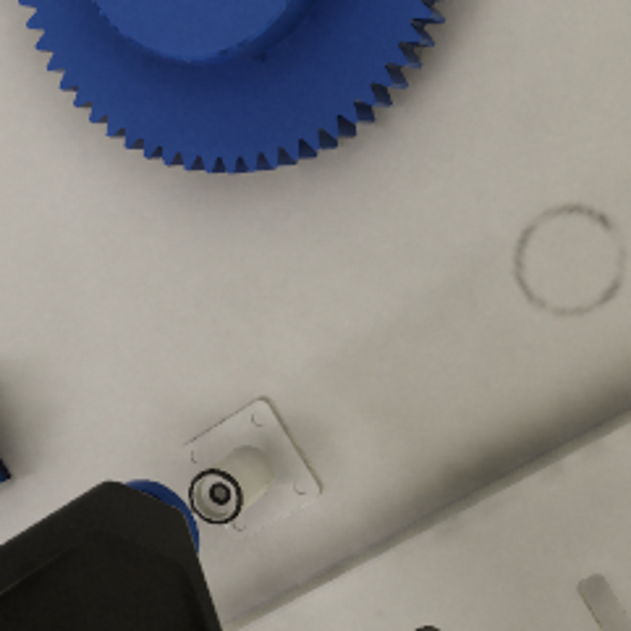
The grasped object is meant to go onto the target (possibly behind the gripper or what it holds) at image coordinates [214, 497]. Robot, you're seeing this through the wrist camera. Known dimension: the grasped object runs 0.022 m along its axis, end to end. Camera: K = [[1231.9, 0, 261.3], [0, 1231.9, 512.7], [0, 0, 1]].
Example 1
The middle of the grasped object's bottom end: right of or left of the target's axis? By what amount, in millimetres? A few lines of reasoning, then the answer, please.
Leading end at (150, 531), target at (214, 497)
Gap along the axis ≈ 20.8 mm
Pushed straight on, it lands at (208, 489)
Its miss has a component of 5.7 px left
Scale that way ≈ 6.46 px/mm
Offset = 5.7 / 6.46 = 0.9 mm
Answer: left, 0.9 mm
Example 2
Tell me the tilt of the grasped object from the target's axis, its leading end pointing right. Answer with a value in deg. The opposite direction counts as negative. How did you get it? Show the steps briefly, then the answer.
Leading end at (150, 531)
10 mm back along its center line: (112, 558)
If it were straight, that would be at (118, 555)
The difference has a component of 6.2 px left
At about 7.47 px/mm, that's 6.2 / 7.47 = 0.8 mm
Its back end leans asin(0.8 / 10) = 5° that way, so its leading end points right
Answer: 5
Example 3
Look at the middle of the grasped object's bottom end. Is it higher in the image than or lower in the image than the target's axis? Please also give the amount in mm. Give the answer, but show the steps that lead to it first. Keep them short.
Leading end at (150, 531), target at (214, 497)
Gap along the axis ≈ 20.8 mm
Pushed straight on, it lands at (208, 489)
Its miss has a component of 8.1 px up in the image
Scale that way ≈ 6.6 px/mm
Offset = 8.1 / 6.6 = 1.2 mm
Answer: higher, 1.2 mm
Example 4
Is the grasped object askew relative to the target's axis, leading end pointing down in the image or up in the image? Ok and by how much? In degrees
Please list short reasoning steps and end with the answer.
Leading end at (150, 531)
10 mm back along its center line: (112, 558)
If it were straight, that would be at (118, 555)
The difference has a component of 3.1 px down in the image
At about 7.69 px/mm, that's 3.1 / 7.69 = 0.4 mm
Its back end leans asin(0.4 / 10) = 2° that way, so its leading end points up in the image
Answer: up, 2°
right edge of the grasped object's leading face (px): (201, 539)
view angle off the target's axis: 27°
